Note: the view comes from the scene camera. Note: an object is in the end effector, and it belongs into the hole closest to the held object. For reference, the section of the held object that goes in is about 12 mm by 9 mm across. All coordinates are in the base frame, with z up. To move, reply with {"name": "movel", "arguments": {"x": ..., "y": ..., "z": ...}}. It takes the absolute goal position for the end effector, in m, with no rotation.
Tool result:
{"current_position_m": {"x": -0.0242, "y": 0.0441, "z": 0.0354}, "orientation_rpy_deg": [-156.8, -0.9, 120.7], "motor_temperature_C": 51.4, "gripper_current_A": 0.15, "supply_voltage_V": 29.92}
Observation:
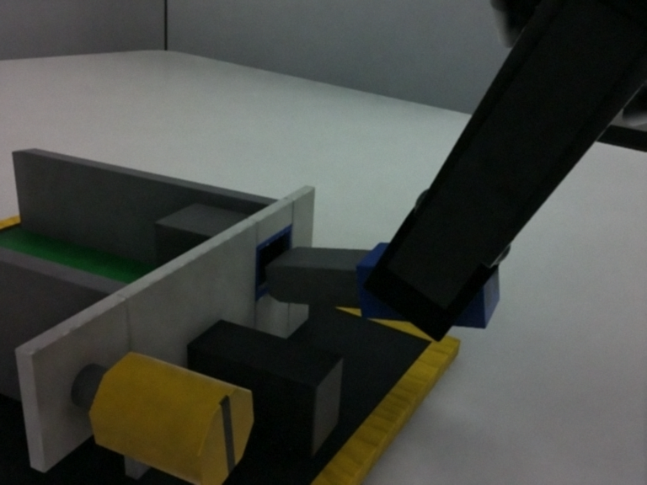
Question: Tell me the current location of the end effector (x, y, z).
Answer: {"x": -0.0242, "y": 0.0441, "z": 0.0354}
